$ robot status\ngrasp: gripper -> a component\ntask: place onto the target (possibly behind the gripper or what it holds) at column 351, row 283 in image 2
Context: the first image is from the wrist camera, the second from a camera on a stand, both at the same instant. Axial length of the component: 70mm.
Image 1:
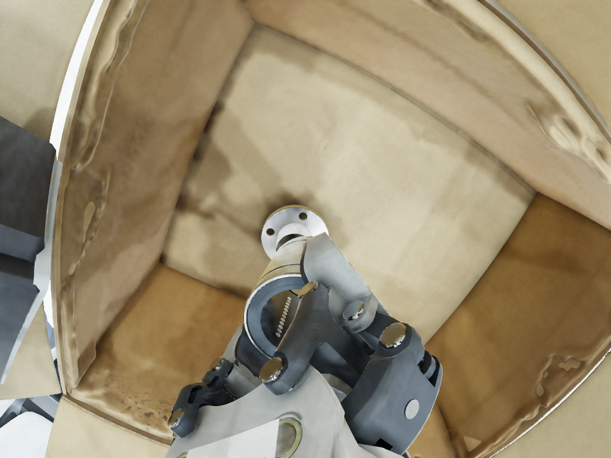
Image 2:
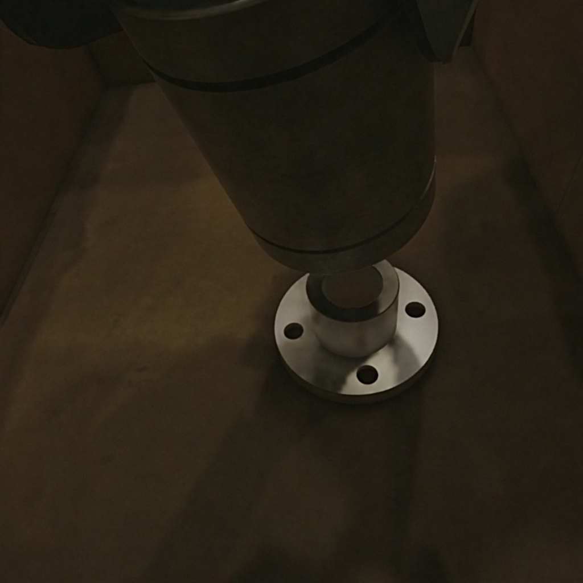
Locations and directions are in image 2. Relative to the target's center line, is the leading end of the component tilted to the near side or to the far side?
Far side

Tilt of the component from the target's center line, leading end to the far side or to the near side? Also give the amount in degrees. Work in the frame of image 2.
Far side, 11°

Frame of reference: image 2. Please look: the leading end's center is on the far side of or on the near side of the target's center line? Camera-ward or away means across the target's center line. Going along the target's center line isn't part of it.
Far side

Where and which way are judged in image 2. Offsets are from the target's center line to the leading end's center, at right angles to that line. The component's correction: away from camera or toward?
Toward the camera.

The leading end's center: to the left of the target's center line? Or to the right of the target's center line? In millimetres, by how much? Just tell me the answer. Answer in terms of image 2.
Left, 2.3 mm

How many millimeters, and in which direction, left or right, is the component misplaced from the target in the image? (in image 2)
2.3 mm, left

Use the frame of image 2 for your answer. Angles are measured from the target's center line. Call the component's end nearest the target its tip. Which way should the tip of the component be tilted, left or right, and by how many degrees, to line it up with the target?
Left, 8 degrees

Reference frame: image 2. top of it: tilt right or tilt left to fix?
right
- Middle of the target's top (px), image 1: (294, 250)
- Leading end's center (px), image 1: (308, 272)
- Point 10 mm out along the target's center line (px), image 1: (294, 257)
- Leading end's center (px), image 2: (337, 192)
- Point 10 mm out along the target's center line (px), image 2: (350, 261)
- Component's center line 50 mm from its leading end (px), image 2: (285, 23)
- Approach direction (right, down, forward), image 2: [0.14, 0.61, 0.78]
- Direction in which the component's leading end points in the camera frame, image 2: [0.27, 0.44, 0.86]
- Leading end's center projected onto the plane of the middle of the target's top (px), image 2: (342, 260)
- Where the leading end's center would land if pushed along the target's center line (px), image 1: (307, 253)
